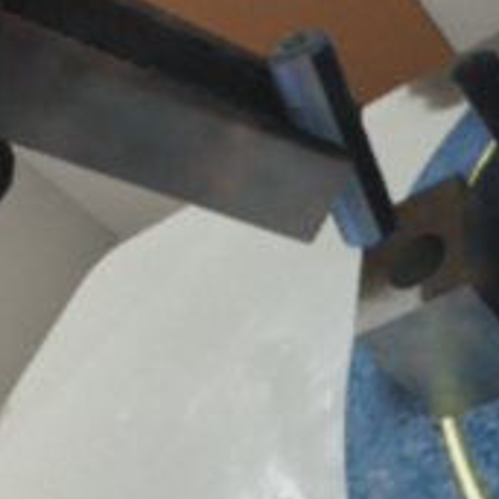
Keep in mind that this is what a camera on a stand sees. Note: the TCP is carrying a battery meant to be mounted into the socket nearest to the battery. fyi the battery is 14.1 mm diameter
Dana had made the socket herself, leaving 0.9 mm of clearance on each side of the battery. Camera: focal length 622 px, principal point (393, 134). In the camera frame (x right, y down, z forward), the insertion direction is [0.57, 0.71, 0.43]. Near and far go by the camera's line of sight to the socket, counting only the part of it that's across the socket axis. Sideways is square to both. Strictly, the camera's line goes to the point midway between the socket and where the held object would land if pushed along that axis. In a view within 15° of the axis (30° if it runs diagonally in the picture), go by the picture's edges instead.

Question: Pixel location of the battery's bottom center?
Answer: (371, 230)
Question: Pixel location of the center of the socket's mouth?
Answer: (416, 260)
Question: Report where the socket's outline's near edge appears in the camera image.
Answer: (430, 276)
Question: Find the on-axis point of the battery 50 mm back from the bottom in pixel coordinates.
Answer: (293, 38)
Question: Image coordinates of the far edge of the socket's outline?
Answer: (403, 246)
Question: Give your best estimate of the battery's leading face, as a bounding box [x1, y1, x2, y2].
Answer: [342, 211, 399, 251]
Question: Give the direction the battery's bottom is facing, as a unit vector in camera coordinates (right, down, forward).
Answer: [0.29, 0.83, 0.47]
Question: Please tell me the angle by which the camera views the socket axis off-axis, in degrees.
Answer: 55°
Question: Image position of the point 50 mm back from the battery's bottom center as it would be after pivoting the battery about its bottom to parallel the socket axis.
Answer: (226, 71)
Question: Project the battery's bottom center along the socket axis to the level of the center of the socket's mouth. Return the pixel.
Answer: (390, 252)
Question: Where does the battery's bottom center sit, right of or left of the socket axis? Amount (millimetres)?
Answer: left, 3 mm
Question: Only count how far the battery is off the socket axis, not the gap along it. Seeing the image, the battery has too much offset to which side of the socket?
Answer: The left
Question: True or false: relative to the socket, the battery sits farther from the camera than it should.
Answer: True
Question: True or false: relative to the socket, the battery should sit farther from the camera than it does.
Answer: False
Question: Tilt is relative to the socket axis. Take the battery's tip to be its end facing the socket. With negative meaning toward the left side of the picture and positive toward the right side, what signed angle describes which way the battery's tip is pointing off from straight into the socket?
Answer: -16°
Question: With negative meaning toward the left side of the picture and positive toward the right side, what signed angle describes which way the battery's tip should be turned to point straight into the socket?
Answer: +16°
